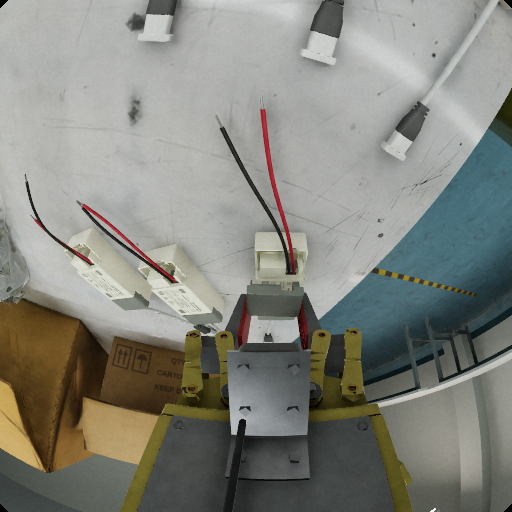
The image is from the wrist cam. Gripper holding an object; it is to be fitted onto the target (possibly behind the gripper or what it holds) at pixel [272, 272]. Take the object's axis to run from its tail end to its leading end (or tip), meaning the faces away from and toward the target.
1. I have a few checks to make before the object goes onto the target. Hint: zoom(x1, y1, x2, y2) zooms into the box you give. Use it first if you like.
zoom(230, 240, 330, 340)
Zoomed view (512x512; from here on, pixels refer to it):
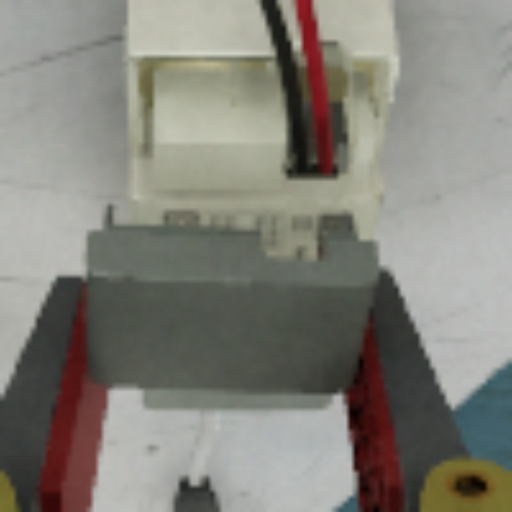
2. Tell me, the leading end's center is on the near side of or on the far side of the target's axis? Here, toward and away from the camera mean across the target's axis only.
far side
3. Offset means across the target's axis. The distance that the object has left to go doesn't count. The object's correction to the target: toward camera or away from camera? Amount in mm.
Toward camera, 6 mm.
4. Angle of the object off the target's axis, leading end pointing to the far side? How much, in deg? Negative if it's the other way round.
+11.3
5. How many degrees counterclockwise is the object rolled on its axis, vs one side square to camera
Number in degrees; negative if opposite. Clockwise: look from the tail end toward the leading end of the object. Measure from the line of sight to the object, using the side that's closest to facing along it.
-4.7
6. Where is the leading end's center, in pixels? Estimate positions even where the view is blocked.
[224, 256]
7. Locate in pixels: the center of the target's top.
[217, 166]
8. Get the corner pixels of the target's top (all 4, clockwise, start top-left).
[150, 141], [286, 140], [281, 190], [152, 190]
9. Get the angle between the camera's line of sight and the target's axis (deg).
54.4
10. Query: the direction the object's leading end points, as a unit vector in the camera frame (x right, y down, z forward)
[0.04, -0.63, 0.77]
